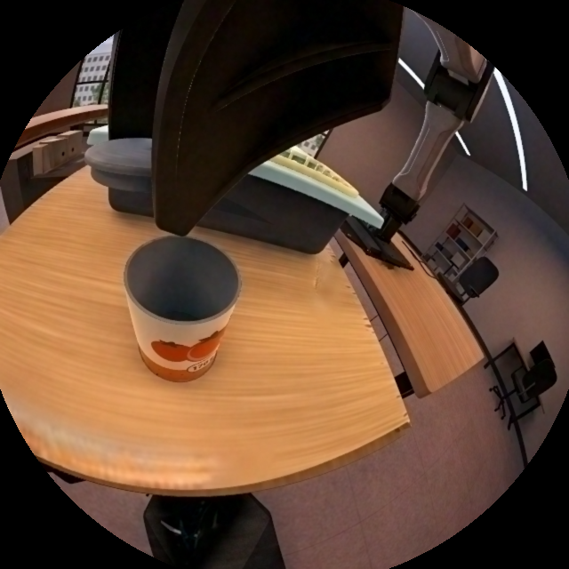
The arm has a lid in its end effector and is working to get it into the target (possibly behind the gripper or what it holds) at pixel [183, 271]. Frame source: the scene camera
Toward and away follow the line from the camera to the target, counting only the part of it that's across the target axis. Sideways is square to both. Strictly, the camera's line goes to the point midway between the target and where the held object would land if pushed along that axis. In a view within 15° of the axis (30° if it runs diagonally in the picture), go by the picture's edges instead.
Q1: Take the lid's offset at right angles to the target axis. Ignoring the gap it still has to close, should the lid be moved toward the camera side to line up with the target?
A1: Yes

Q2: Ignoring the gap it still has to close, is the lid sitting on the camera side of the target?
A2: No

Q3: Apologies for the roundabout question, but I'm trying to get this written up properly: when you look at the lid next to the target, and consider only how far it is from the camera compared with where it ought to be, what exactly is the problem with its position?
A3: It's too far from the camera

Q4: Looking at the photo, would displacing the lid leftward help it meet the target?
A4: No

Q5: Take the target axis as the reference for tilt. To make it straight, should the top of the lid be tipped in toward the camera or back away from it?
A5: It should be tipped 1.8 degrees in toward the camera.
